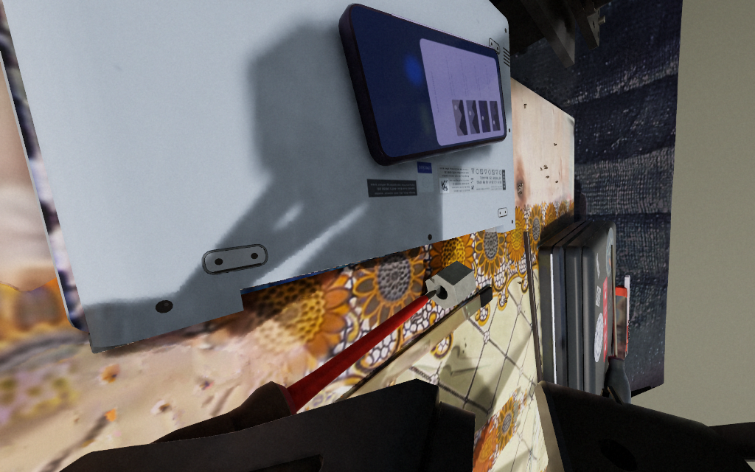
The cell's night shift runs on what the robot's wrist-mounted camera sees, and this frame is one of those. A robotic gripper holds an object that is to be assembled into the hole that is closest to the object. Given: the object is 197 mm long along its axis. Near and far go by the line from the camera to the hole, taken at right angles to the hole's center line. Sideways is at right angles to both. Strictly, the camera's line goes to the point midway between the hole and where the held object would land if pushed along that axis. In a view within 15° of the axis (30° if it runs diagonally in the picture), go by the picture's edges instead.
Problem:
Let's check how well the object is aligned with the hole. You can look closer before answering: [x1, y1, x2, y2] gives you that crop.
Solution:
[380, 240, 480, 340]
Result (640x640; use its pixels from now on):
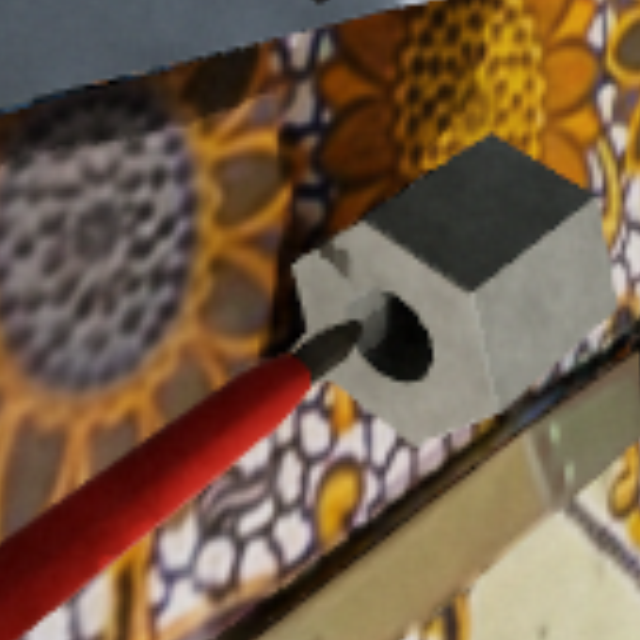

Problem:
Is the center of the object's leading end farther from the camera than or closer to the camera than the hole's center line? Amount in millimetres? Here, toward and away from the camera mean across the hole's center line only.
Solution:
Closer, 2 mm

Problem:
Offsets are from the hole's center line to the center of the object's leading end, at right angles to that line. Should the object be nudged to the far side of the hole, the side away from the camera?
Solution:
Yes

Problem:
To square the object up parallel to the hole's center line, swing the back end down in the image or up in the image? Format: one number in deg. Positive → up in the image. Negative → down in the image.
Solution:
-1

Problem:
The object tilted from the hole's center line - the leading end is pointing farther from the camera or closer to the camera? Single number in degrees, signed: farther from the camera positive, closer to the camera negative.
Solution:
10

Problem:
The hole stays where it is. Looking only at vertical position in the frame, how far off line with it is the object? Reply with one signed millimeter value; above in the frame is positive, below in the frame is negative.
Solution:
+3 mm
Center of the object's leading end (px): [360, 324]
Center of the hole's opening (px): [388, 335]
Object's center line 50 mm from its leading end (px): [62, 533]
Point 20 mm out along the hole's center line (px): [275, 420]
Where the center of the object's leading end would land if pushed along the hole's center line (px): [384, 306]
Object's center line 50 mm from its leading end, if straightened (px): [26, 571]
